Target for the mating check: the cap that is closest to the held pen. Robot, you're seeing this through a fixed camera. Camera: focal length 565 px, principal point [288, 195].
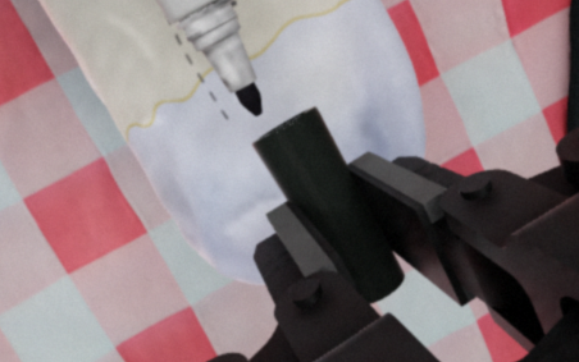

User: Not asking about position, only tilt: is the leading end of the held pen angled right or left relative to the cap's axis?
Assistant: Left

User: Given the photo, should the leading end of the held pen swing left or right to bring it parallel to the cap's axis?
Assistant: Right

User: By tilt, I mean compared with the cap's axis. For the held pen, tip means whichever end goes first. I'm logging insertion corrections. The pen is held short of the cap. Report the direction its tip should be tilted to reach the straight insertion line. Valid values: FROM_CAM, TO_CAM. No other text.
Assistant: TO_CAM

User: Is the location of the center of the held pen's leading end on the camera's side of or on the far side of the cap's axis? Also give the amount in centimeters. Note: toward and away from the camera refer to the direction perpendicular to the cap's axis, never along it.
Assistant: Unclear from this view: probably between 1.10 cm to the camera's side and 1.70 cm to the far side. I'd look again from closer, or from another side.

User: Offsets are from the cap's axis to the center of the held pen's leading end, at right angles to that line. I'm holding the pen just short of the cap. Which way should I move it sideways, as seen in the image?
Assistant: Right.

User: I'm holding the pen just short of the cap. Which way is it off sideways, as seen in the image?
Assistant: Left.
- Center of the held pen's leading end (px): [259, 114]
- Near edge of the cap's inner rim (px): [284, 125]
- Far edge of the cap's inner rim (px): [282, 123]
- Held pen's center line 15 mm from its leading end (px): [227, 56]
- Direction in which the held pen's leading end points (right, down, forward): [0.45, 0.83, 0.31]
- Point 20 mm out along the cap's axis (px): [235, 43]
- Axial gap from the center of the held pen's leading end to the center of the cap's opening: 0.44 cm
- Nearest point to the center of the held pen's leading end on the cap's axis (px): [272, 106]
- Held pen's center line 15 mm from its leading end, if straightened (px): [225, 57]
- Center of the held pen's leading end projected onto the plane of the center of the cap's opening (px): [268, 131]
